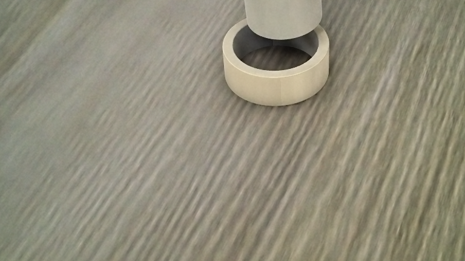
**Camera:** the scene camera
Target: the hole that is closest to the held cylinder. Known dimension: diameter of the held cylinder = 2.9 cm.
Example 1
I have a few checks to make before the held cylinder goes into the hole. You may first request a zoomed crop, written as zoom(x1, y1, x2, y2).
zoom(180, 0, 350, 170)
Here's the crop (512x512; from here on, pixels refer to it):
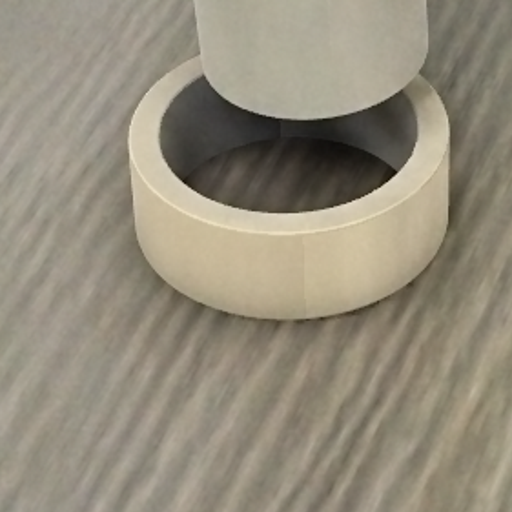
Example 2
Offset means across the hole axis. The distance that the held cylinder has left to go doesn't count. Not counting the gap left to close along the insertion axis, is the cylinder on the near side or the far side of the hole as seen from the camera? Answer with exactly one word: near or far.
far
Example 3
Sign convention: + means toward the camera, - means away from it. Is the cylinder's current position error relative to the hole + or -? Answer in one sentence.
The error is -.
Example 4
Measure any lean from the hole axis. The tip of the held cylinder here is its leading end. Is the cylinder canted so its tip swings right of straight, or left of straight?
Right
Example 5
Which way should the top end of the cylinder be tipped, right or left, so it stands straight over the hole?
It should be tipped right.
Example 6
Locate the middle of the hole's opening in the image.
(287, 128)
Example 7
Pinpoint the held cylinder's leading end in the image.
(314, 51)
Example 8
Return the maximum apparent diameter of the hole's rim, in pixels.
257 px
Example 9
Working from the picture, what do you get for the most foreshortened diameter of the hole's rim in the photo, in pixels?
159 px
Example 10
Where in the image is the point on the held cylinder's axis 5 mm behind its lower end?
(311, 19)
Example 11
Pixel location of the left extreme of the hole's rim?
(158, 133)
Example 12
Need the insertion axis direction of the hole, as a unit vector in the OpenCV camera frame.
[0.06, 0.72, 0.69]
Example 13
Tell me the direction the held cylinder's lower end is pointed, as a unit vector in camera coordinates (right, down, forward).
[0.11, 0.72, 0.68]
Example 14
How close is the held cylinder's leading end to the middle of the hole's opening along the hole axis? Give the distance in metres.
0.0054 m
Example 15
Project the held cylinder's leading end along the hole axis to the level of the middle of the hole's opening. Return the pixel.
(315, 84)
